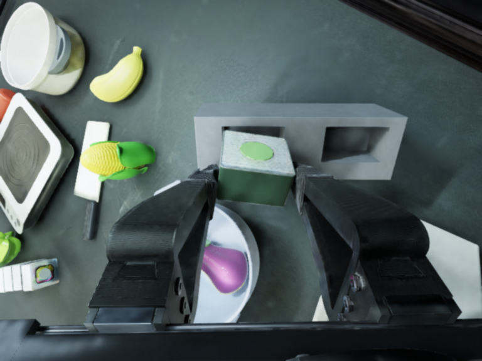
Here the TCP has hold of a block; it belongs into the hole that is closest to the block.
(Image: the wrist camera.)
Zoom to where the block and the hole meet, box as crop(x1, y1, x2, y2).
crop(190, 70, 320, 200)
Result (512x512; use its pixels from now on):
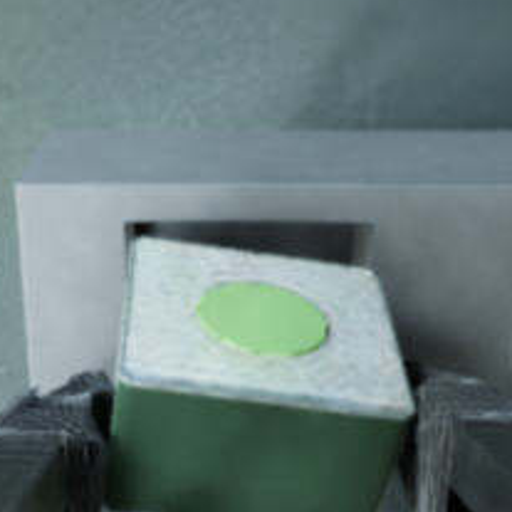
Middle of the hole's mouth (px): (247, 293)
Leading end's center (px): (244, 312)
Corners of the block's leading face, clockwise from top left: (133, 233), (377, 268), (343, 383), (118, 353)
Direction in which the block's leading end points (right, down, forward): [0.00, -0.61, 0.79]
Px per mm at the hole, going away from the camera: 5.9
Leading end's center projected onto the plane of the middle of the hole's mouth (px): (242, 295)
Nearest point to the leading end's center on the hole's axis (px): (248, 309)
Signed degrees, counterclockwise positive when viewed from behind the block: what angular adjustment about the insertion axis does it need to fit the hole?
+9
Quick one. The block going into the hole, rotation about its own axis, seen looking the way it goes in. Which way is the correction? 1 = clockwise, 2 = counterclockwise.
2
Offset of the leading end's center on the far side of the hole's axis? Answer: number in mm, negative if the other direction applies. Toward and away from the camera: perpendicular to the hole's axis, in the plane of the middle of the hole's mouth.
0.3
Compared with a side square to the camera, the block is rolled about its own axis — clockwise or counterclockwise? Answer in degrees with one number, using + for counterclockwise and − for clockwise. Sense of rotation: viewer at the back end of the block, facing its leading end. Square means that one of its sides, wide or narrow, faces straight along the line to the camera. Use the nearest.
-13
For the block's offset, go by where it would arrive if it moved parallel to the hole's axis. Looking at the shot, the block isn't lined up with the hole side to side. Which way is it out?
Left
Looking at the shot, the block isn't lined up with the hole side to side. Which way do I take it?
Right
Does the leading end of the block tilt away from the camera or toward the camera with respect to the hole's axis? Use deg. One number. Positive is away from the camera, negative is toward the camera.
-12
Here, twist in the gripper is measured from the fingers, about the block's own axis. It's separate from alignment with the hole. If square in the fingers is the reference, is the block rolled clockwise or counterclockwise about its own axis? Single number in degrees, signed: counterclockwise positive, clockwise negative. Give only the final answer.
-9
